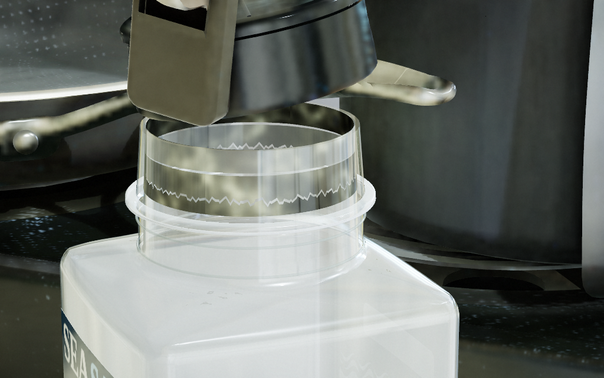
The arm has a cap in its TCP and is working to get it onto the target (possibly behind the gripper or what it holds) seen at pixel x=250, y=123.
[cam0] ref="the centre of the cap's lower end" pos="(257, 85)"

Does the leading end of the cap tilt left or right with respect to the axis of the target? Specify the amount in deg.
10 degrees right
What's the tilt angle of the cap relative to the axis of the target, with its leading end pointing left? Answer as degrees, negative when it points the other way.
-10
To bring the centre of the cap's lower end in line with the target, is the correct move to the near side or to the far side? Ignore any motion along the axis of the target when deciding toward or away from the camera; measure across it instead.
Near side
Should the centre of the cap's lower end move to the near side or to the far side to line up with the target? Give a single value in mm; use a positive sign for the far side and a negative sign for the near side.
-7
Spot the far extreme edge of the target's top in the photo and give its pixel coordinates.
(250, 97)
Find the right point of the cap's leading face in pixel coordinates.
(377, 63)
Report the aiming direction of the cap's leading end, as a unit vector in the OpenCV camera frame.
[0.18, 0.95, 0.27]
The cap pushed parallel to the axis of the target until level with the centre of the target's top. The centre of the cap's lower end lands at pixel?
(257, 116)
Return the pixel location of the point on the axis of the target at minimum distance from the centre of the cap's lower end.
(249, 92)
